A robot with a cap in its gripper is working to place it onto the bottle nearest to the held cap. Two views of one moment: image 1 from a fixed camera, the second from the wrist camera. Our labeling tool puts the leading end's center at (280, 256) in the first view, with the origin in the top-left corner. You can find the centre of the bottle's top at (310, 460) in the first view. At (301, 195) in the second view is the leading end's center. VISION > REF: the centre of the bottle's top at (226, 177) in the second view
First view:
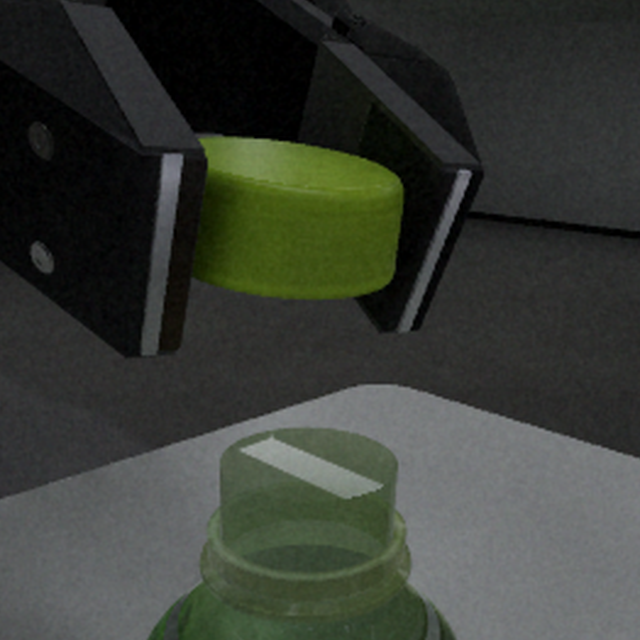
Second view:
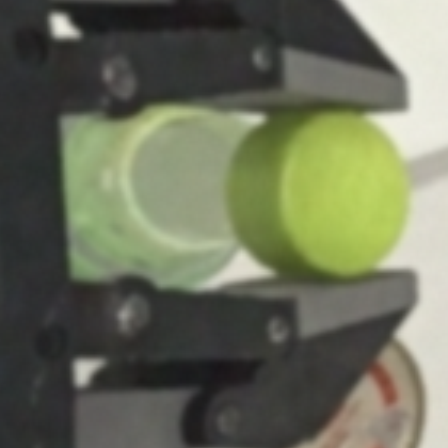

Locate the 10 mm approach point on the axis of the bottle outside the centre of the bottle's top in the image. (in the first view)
(312, 395)
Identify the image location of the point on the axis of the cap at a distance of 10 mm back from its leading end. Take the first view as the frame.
(286, 179)
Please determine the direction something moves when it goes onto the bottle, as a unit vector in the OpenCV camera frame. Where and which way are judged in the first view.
[-0.07, 0.94, 0.33]
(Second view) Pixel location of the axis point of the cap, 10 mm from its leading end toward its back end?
(342, 193)
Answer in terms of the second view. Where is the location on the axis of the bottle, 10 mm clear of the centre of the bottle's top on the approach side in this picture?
(253, 175)
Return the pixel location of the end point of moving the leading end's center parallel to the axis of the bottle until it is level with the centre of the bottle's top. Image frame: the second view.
(218, 199)
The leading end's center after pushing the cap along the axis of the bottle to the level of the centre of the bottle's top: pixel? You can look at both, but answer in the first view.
(277, 460)
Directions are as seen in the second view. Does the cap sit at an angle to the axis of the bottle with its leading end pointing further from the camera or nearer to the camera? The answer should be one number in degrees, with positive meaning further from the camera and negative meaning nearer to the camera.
-10
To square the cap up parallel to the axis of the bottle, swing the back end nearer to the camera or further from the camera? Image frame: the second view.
nearer
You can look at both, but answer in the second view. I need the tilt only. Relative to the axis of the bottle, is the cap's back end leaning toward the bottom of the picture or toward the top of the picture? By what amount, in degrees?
down, 1 deg
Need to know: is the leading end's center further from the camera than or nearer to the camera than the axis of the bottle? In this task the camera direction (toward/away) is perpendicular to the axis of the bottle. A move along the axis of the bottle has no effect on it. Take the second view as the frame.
nearer
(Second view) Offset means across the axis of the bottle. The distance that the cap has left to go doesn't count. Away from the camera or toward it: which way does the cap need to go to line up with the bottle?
away
